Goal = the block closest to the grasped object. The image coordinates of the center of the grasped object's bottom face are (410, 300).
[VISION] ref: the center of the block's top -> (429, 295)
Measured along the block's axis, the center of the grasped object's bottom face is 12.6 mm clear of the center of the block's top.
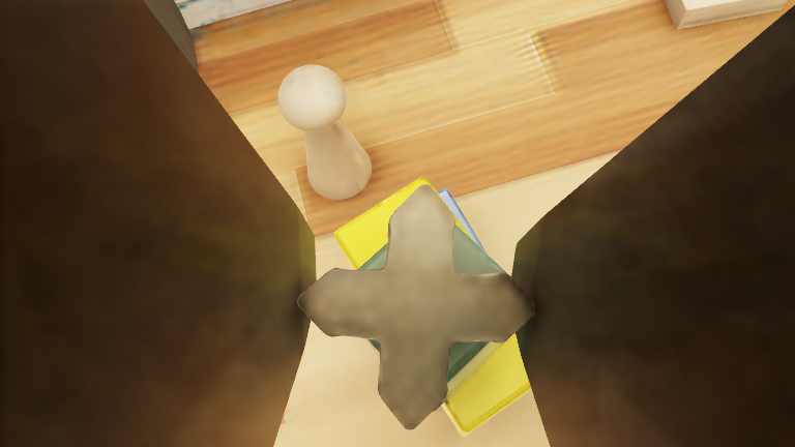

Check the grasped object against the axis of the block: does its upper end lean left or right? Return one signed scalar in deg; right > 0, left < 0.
+5.3
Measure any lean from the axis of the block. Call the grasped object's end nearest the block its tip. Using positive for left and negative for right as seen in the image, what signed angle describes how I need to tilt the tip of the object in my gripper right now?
-5.3°
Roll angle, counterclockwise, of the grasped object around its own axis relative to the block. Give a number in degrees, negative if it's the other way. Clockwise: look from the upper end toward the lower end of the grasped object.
-0.6
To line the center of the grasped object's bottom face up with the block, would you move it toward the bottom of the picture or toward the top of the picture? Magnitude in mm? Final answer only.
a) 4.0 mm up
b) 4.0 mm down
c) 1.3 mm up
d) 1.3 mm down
a
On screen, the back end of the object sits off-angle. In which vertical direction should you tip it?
Up
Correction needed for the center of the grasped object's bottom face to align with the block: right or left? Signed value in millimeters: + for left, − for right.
-3.1
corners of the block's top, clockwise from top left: (326, 294), (432, 199), (535, 296), (425, 403)
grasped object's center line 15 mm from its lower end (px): (413, 302)
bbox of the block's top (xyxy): [326, 199, 535, 403]
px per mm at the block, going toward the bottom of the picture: 4.9
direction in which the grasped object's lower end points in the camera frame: [-0.02, 0.10, 0.99]
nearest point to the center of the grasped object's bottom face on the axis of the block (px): (427, 278)
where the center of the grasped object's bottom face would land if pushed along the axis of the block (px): (413, 315)
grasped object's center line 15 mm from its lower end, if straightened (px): (404, 277)
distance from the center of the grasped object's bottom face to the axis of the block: 5.0 mm
